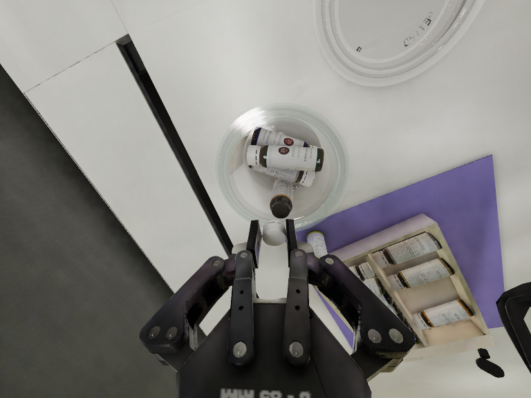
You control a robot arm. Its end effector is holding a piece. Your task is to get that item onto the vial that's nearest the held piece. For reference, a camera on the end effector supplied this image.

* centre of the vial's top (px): (280, 211)
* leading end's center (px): (274, 227)
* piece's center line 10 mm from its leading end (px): (274, 235)
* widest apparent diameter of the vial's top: 18 px
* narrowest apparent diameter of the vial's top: 15 px
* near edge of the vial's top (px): (281, 203)
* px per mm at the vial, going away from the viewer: 0.9
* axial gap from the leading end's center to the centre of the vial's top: 16.9 mm
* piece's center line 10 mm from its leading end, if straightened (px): (273, 234)
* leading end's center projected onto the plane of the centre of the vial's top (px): (275, 218)
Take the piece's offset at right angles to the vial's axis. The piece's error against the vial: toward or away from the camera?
Away
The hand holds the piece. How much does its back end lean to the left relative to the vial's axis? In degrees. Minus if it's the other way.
-5.4
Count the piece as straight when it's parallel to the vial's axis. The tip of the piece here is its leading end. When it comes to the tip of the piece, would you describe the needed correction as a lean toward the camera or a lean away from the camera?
Away
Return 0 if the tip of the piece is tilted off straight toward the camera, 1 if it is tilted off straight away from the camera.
0
